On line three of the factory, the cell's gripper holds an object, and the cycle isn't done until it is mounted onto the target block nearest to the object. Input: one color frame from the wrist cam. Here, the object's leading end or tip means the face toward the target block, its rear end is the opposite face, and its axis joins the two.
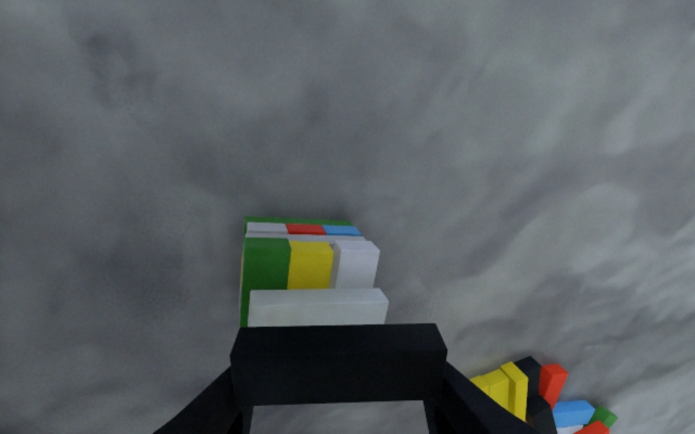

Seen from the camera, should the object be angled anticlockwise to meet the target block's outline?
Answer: No
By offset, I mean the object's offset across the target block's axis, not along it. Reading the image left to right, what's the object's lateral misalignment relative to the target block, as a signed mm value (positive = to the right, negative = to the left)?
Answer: -1 mm
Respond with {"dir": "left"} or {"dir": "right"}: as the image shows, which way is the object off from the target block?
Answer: {"dir": "left"}
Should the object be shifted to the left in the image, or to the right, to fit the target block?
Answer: It should be shifted to the right.
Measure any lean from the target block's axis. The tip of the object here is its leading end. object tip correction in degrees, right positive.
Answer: -14
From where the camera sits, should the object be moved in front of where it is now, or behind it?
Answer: in front
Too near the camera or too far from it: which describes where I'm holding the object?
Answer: Too far from it.
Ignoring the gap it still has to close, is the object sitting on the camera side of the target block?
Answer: No
